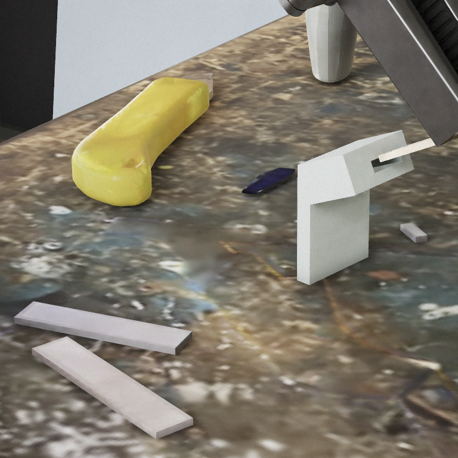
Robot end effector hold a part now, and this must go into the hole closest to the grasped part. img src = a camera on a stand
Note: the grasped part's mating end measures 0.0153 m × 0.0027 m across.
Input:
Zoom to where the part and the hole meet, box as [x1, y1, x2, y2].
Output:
[348, 100, 458, 210]
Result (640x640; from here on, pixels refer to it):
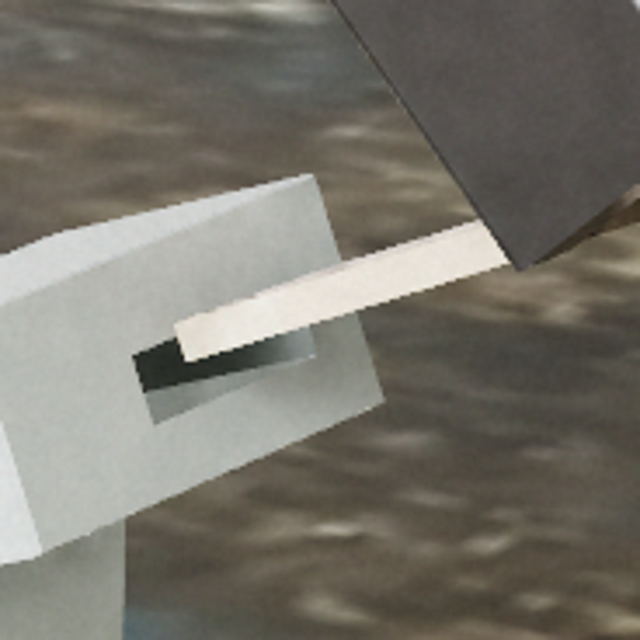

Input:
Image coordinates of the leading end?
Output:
(251, 316)

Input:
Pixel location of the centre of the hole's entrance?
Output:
(225, 355)

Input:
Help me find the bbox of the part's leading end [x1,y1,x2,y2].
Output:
[173, 271, 328, 362]

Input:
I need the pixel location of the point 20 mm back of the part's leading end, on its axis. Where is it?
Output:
(468, 249)

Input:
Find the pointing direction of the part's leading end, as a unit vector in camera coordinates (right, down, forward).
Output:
[-0.64, 0.19, 0.74]

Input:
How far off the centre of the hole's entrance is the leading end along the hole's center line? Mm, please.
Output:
1.7 mm

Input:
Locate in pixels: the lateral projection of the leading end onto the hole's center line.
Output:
(243, 351)

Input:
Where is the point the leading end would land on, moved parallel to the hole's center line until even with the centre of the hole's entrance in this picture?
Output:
(233, 320)

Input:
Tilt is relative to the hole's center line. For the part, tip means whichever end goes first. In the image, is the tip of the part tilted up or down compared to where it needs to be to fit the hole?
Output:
down

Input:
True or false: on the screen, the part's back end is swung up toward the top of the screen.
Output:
True

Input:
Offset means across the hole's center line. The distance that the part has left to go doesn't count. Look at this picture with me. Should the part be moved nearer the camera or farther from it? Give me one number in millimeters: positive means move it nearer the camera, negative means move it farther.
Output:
+1.5 mm

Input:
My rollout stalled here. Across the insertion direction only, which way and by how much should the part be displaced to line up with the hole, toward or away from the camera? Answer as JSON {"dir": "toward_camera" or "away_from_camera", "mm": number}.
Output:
{"dir": "toward_camera", "mm": 1.5}
